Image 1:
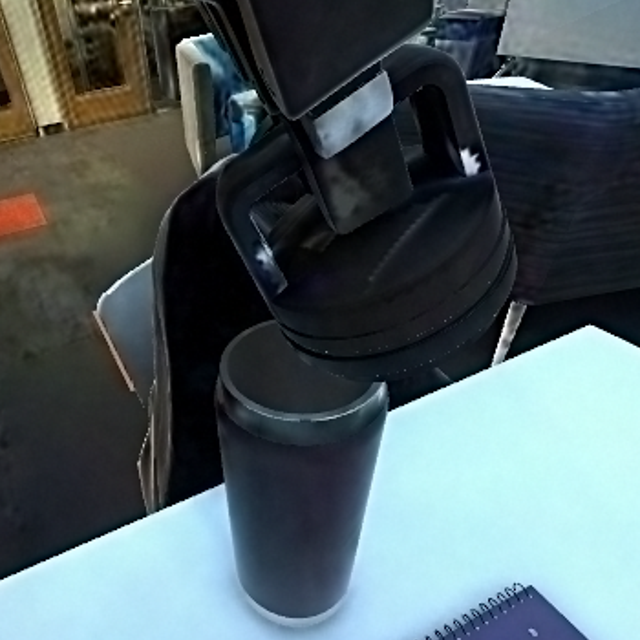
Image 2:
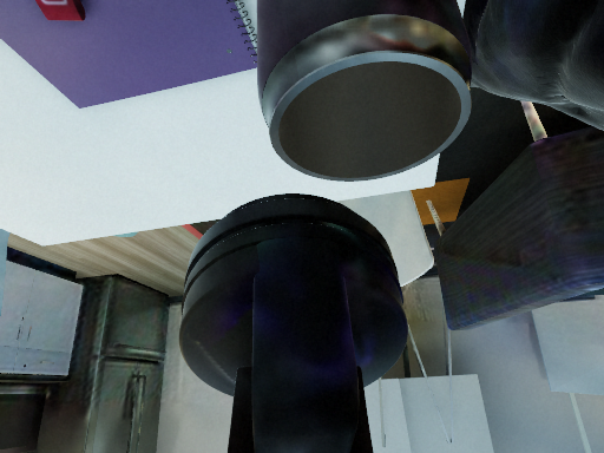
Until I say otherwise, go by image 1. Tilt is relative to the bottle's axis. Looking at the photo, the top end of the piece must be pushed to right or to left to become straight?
right
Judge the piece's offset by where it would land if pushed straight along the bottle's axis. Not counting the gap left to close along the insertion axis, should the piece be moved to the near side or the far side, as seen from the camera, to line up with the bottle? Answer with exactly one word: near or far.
far
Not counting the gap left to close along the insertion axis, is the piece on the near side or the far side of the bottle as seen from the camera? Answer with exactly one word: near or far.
near
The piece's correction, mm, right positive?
-34.4 mm
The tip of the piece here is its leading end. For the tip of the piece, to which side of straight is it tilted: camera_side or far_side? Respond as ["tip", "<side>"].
["tip", "far_side"]
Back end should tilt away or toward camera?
away
